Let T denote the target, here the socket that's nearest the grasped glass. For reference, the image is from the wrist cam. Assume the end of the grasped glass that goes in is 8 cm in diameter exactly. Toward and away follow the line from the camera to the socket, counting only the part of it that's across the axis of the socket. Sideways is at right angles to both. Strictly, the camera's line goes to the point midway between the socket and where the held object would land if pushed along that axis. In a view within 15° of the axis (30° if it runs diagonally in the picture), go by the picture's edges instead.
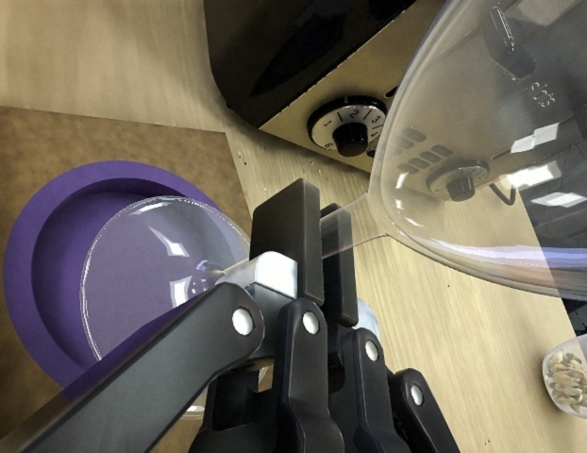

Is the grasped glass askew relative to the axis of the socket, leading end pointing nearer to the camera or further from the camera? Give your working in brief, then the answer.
If it were straight, the grasped glass would be seen about 34° from end-on
It's seen about 37° from end-on
Its rear end leans 37 - 34 = 3° further from the camera, so its leading end points nearer to the camera
Answer: Nearer

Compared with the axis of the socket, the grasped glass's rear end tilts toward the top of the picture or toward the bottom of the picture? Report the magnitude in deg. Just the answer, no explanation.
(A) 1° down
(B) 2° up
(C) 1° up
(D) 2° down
D

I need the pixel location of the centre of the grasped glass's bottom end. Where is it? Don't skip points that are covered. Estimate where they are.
(193, 299)

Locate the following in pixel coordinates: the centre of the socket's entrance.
(152, 275)

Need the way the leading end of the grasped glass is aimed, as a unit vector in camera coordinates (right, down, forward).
[-0.71, 0.35, 0.61]

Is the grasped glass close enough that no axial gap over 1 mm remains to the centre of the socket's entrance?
No

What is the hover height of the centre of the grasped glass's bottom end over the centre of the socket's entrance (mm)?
19.9 mm

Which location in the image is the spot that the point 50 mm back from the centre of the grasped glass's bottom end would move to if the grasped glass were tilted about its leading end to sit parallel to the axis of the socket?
(283, 254)

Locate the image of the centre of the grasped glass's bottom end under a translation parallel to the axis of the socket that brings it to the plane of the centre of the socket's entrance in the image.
(166, 312)

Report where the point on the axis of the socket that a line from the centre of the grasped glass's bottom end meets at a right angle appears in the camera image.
(177, 259)

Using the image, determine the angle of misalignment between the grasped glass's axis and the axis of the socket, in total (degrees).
3°
